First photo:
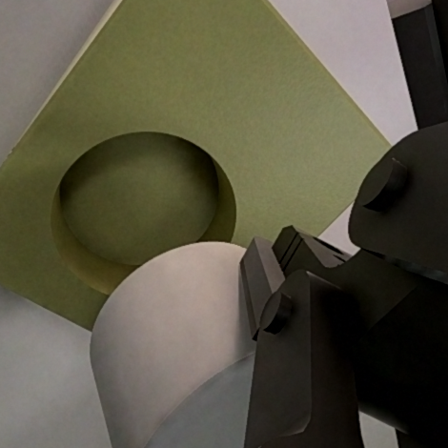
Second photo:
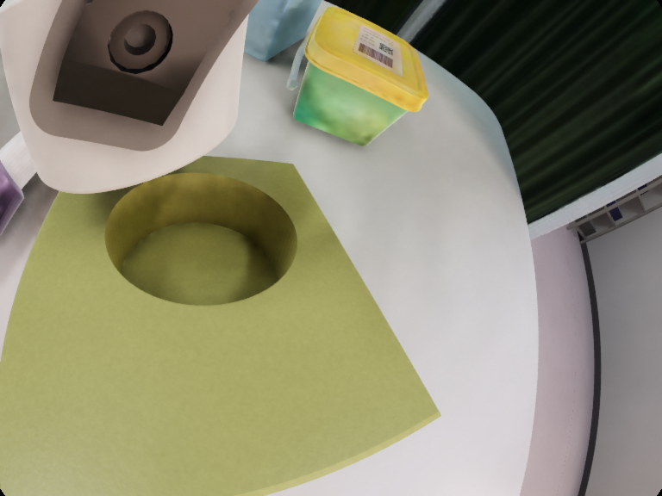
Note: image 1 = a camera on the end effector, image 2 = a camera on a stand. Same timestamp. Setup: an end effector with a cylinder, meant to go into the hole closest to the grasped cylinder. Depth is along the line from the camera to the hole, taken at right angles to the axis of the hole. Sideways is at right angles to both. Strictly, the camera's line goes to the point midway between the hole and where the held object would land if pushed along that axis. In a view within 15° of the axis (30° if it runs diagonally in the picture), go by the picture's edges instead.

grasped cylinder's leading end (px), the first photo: [189, 328]
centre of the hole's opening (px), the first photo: [147, 223]
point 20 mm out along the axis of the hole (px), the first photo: [154, 257]
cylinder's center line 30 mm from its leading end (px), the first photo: [244, 419]
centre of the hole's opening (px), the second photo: [202, 222]
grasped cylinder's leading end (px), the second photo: [133, 124]
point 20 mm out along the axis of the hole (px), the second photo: [210, 155]
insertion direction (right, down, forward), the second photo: [-0.35, 0.72, 0.60]
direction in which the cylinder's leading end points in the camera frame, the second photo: [-0.24, 0.62, 0.75]
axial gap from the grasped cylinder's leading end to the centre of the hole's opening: 23 mm
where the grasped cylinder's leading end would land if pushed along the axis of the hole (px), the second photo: [134, 200]
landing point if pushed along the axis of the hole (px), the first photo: [176, 281]
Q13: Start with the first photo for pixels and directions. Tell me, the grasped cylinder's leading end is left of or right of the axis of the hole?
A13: right
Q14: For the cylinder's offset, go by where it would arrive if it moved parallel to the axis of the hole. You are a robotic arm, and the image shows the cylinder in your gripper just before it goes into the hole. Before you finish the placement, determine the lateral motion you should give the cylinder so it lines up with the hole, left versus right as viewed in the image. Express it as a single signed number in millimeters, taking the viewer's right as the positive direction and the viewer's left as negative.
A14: -5 mm
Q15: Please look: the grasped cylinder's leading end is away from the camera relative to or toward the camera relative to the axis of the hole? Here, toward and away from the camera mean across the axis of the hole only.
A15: away
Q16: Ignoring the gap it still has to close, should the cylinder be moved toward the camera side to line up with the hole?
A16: Yes
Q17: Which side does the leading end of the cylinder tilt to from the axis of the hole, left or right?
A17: left
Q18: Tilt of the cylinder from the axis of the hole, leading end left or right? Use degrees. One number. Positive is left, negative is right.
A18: 12
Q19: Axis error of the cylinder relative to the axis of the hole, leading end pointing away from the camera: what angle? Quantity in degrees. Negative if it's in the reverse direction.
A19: -4
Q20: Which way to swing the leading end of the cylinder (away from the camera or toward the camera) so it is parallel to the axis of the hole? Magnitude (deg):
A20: away, 4°
